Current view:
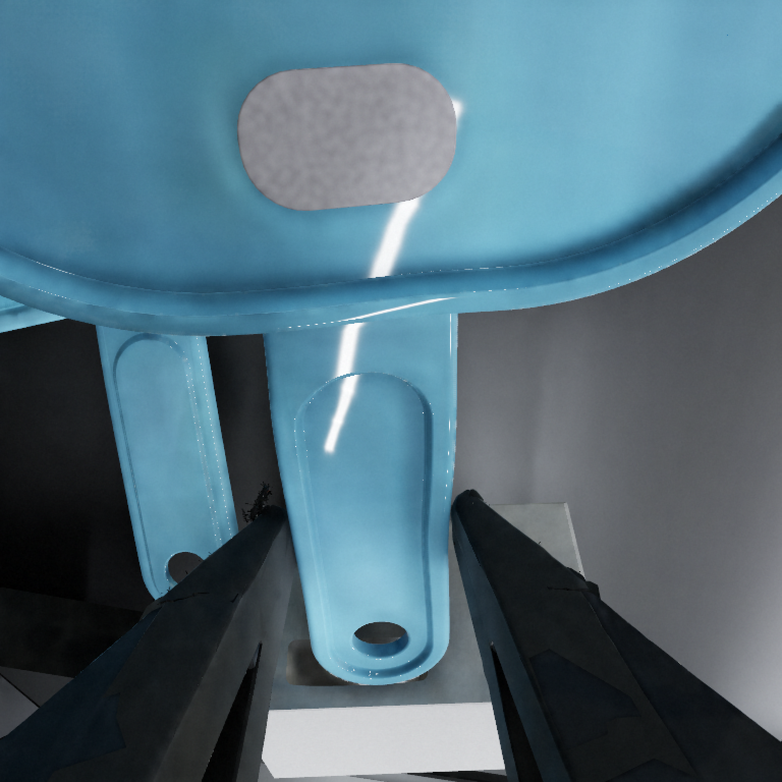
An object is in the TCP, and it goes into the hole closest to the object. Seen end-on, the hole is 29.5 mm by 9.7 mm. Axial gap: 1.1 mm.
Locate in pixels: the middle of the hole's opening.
[357, 661]
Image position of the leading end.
[380, 672]
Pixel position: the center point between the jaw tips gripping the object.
[371, 502]
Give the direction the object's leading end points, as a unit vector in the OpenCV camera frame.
[0.01, 0.81, 0.59]
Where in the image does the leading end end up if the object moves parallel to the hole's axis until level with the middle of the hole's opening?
[381, 673]
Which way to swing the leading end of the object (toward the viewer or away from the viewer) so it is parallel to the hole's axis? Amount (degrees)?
away, 14°
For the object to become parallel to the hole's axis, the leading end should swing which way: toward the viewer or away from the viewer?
away
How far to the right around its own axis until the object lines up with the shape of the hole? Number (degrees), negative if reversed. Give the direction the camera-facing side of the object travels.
-1
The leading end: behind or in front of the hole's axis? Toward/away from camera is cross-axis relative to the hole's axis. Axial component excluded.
in front
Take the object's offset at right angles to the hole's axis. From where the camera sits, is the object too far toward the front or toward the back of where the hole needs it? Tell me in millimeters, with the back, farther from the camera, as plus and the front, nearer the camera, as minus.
-2.9 mm
